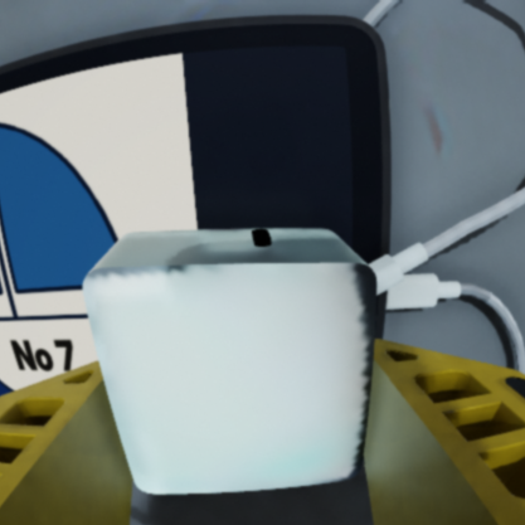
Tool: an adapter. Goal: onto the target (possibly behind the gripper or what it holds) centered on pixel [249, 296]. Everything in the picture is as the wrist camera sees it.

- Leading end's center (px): (238, 337)
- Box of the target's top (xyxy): [71, 15, 382, 484]
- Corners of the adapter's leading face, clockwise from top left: (112, 235), (347, 217), (336, 415), (152, 428)
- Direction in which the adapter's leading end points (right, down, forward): [-0.01, -0.40, 0.91]
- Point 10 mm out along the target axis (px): (249, 309)
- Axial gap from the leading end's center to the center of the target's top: 25.4 mm
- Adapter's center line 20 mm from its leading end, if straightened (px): (236, 383)
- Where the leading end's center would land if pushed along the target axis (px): (240, 298)
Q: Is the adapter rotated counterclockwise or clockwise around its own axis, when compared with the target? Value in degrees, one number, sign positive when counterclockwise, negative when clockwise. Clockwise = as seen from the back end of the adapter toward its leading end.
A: -0.8
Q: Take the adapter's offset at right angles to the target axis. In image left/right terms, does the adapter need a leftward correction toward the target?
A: No
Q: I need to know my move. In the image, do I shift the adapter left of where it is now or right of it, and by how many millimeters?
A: Right of it, 2.7 mm
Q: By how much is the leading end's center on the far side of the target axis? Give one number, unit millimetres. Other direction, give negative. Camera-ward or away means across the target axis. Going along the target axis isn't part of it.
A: 0.6
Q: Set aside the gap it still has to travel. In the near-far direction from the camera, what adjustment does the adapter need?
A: Move it nearer the camera.
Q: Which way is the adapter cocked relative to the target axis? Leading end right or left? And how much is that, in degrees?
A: Left, 3.3°
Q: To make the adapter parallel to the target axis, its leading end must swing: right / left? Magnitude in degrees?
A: Right, 3.3°
